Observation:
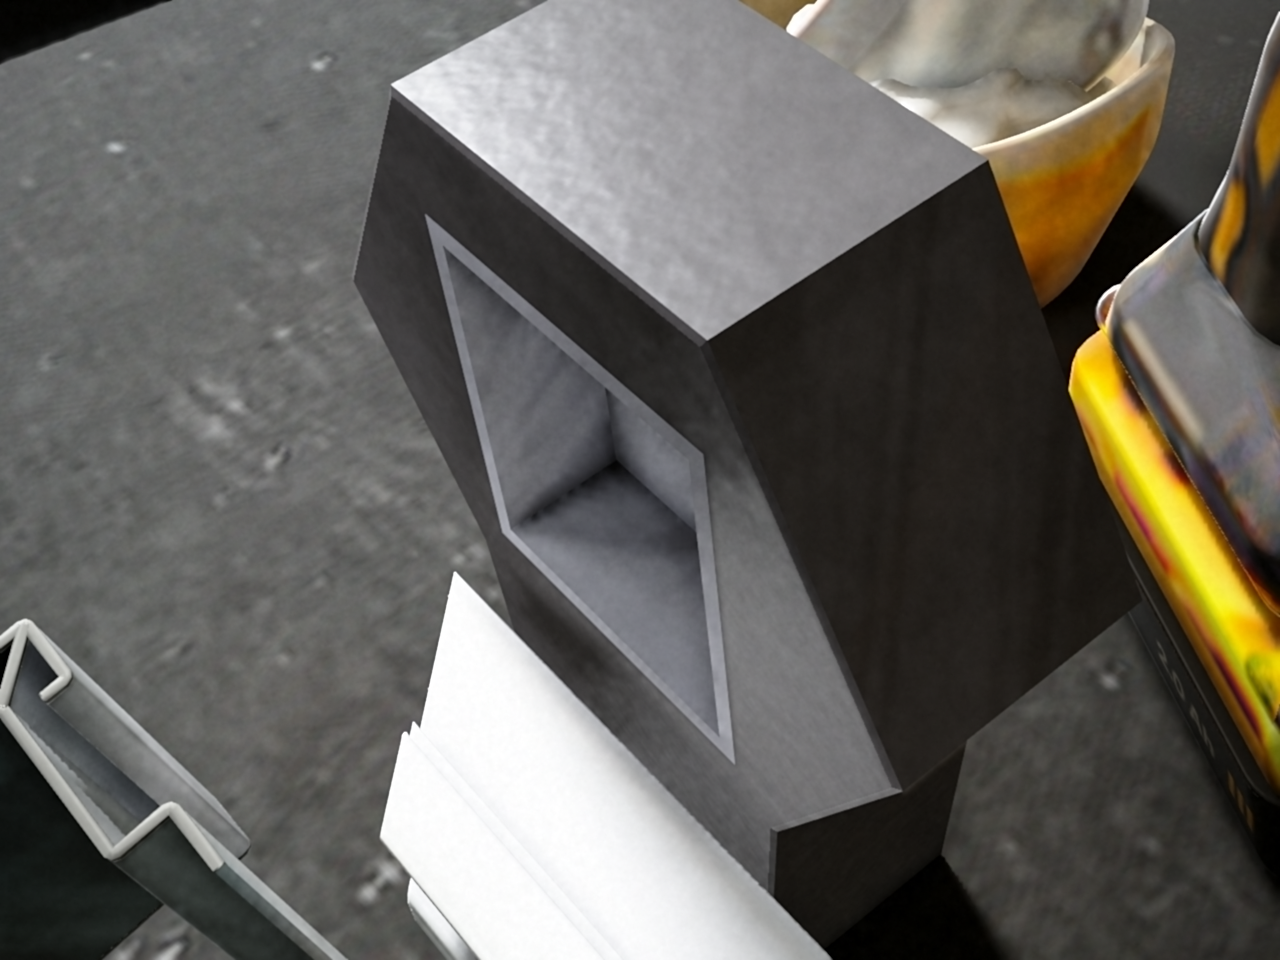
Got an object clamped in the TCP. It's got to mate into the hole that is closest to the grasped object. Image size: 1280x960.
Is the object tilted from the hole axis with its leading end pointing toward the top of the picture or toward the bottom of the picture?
Up
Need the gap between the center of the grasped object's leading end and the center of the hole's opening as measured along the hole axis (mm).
62.9
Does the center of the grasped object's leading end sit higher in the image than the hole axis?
No
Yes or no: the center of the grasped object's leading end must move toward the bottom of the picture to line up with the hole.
No
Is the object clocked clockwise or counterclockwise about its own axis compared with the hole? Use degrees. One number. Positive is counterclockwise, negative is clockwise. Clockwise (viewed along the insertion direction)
-1
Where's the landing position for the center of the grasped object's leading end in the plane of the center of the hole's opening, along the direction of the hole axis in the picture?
[588, 568]
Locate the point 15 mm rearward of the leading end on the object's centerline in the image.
[127, 899]
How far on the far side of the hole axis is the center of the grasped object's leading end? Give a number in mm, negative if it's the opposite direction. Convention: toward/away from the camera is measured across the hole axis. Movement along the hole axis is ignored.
16.9
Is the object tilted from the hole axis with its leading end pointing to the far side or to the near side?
Near side
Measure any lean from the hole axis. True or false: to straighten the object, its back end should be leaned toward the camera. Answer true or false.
true
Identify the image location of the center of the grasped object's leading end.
[216, 821]
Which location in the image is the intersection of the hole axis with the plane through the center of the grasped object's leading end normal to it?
[188, 763]
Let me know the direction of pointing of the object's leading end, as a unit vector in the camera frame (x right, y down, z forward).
[0.73, -0.64, 0.23]
